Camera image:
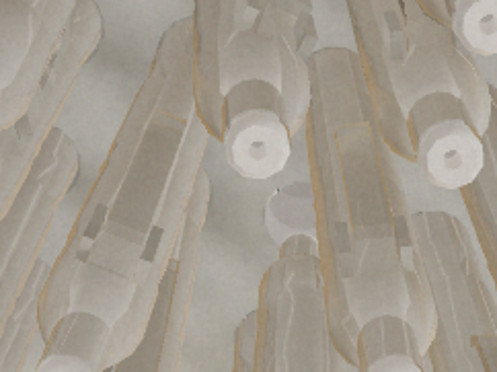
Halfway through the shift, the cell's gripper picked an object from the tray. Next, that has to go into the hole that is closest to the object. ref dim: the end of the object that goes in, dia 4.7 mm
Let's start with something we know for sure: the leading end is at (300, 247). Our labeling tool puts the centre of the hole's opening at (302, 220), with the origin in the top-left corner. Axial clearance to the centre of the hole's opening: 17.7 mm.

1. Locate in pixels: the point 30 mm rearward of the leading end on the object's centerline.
(299, 346)

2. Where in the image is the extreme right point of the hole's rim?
(339, 221)

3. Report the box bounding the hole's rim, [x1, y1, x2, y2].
[265, 185, 339, 254]

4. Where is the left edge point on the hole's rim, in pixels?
(265, 219)

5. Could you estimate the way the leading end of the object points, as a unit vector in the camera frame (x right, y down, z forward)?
[-0.01, -0.45, 0.90]

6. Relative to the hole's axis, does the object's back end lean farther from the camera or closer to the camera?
closer

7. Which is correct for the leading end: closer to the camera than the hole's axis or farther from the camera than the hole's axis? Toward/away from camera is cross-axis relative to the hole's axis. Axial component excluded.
closer

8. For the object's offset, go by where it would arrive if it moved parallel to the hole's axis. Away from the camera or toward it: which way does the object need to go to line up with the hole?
away

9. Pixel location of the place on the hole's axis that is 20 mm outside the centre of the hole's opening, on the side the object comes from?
(301, 280)

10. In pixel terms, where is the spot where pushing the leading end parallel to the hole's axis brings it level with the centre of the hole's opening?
(301, 195)
